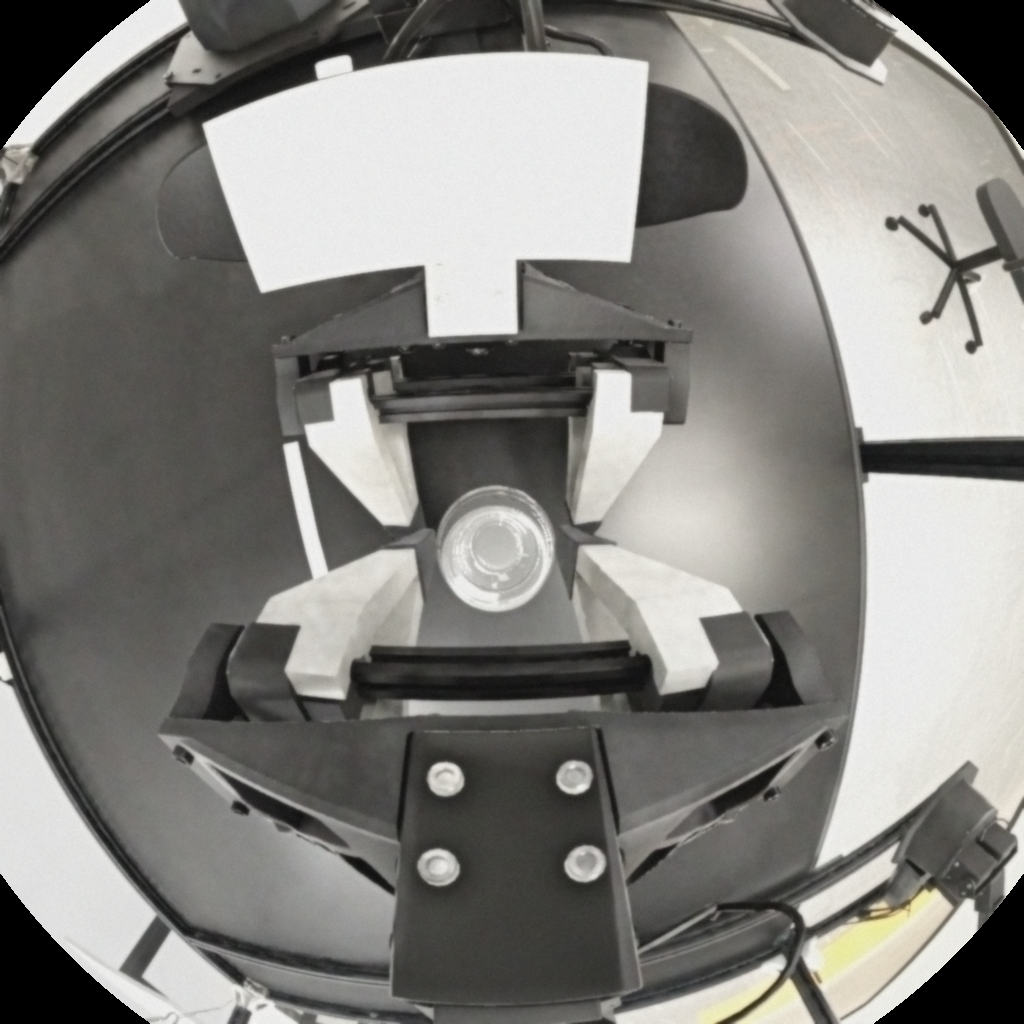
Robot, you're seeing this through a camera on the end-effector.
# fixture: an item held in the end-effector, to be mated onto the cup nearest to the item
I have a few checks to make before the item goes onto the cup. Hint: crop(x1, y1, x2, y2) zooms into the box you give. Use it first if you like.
crop(400, 440, 660, 700)
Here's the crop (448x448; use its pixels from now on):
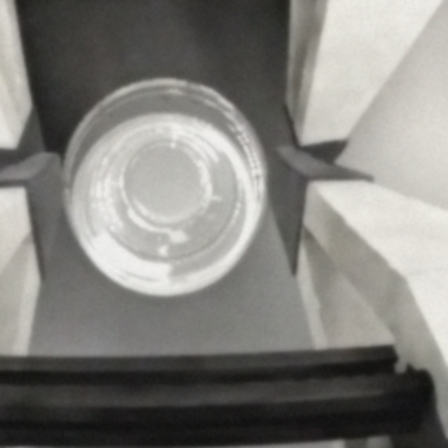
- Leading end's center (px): [165, 185]
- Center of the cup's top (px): [164, 207]
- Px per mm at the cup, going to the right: 4.3
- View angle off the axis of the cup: 12°
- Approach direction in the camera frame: [-0.02, -0.10, 1.00]

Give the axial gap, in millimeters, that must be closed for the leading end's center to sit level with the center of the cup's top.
Unclear when looking along the axis: probably 0 to 10 mm. A look from the side would settle it.
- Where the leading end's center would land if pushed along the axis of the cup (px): [165, 182]

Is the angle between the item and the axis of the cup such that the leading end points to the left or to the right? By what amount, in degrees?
Left, 1°

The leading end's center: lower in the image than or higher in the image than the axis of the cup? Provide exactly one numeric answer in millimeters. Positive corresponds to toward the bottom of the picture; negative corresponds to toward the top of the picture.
-5.9

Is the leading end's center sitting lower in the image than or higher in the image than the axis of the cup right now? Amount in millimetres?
Higher, 5.9 mm
